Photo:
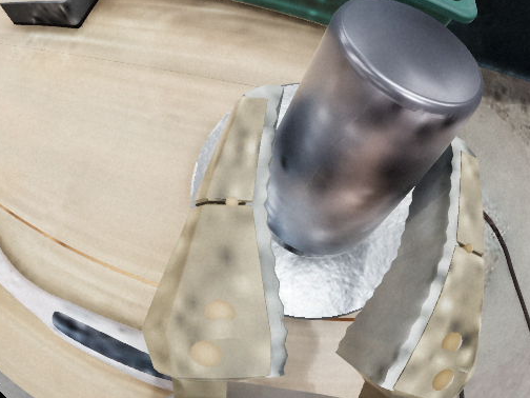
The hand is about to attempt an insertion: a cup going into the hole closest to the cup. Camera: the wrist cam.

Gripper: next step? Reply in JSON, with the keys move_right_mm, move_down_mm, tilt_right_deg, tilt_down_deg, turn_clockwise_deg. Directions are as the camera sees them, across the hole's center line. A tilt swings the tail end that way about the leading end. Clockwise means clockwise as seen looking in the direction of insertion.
{"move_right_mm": 0.6, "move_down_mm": 1.1, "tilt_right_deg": -4, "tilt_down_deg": 12, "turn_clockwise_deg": 0}
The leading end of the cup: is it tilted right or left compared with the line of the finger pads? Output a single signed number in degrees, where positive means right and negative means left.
-2
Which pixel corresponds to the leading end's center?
(321, 188)
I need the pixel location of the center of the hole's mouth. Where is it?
(319, 193)
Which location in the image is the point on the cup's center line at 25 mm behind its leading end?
(335, 169)
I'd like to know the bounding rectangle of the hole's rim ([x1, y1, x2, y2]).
[254, 132, 380, 258]
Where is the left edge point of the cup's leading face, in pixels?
(253, 184)
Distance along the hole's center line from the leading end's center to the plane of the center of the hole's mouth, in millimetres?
Can't tell exactly from nearly end-on: about 4 to 22 mm. A side view would settle it.
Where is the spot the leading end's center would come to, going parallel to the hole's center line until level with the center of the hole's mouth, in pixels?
(318, 191)
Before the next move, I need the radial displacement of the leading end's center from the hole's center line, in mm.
1
